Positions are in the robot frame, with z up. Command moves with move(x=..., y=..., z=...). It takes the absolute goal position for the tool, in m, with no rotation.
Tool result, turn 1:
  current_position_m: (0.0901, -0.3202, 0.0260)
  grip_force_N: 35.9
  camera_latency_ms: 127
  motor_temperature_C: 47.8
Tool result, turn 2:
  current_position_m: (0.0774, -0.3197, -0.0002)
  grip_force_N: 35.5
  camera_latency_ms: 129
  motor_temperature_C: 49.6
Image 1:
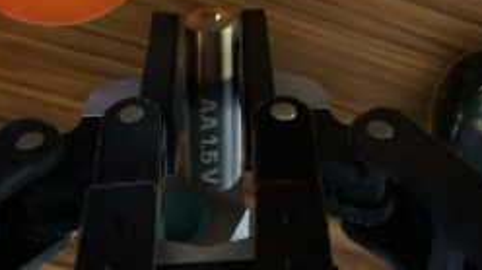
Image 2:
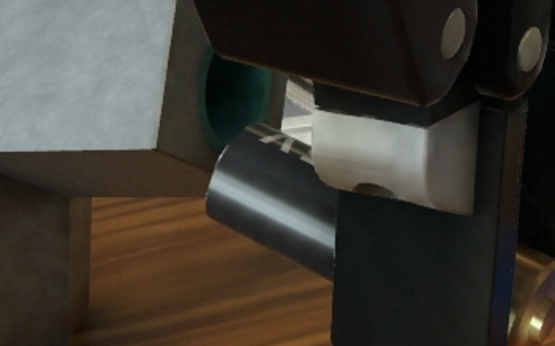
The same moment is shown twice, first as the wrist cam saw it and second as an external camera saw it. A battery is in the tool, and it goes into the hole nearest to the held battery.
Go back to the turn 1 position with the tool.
move(x=0.0901, y=-0.3202, z=0.0260)

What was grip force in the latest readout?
35.5 N
